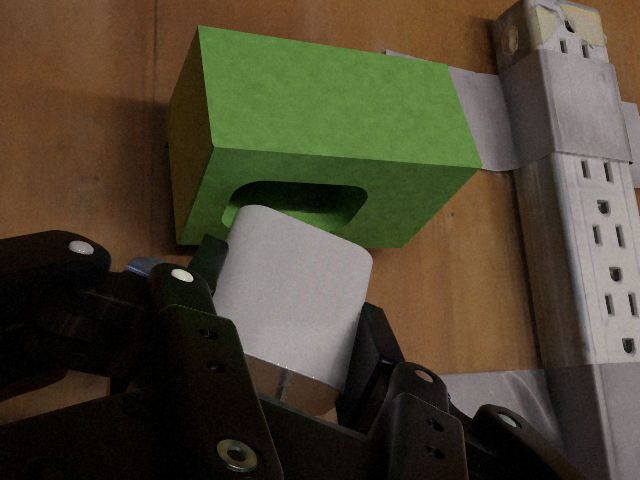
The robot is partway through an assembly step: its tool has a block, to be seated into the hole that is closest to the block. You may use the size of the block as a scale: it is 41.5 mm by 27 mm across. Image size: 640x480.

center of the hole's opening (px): [295, 208]
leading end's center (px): [298, 249]
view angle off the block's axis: 57°
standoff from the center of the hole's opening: 13.9 mm
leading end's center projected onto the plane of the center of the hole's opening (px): [290, 208]
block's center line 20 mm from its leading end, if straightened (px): [310, 313]
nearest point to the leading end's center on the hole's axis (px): [303, 249]
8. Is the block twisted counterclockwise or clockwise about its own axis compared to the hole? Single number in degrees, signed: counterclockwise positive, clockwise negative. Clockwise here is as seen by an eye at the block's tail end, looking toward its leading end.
0
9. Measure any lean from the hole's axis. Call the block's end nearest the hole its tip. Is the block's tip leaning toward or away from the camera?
It's leaning away from the camera.
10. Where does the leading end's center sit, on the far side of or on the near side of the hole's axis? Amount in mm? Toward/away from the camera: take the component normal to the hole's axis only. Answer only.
0.9 mm to the near side
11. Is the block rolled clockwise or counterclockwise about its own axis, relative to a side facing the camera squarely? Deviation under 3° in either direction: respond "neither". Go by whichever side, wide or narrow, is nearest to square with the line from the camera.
clockwise
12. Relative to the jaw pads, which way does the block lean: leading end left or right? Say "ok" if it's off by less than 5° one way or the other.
ok
